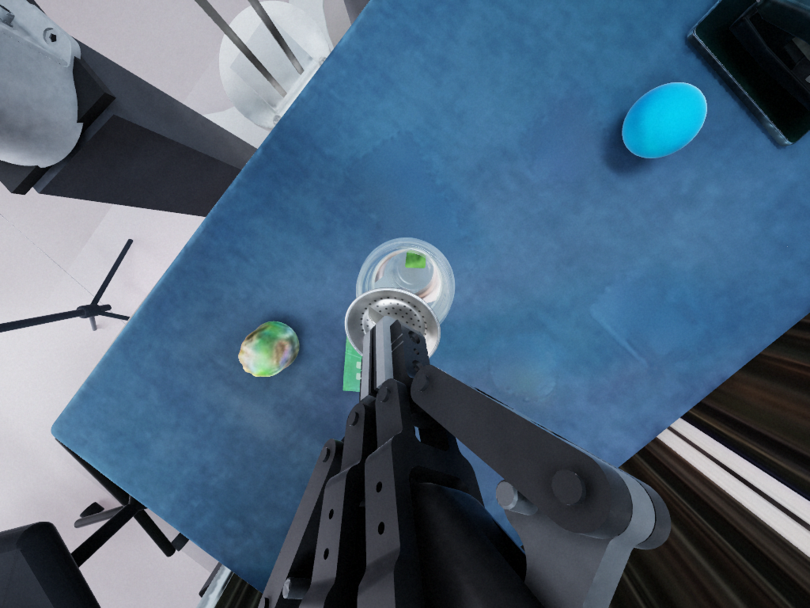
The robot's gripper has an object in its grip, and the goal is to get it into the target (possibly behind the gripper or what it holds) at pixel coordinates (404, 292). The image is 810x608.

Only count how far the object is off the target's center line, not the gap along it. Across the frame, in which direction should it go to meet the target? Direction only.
right
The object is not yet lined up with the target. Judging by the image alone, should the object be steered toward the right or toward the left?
Toward the right
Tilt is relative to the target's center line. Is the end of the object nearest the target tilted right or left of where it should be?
right
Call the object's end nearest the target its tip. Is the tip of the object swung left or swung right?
It's swung right.
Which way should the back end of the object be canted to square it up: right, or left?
It should be canted right.
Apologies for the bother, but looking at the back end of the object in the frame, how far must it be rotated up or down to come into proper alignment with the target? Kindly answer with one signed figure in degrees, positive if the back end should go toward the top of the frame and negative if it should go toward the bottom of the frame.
+19°
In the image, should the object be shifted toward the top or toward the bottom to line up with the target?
Toward the top
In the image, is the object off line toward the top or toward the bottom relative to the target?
Toward the bottom
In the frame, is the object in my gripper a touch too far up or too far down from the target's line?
down
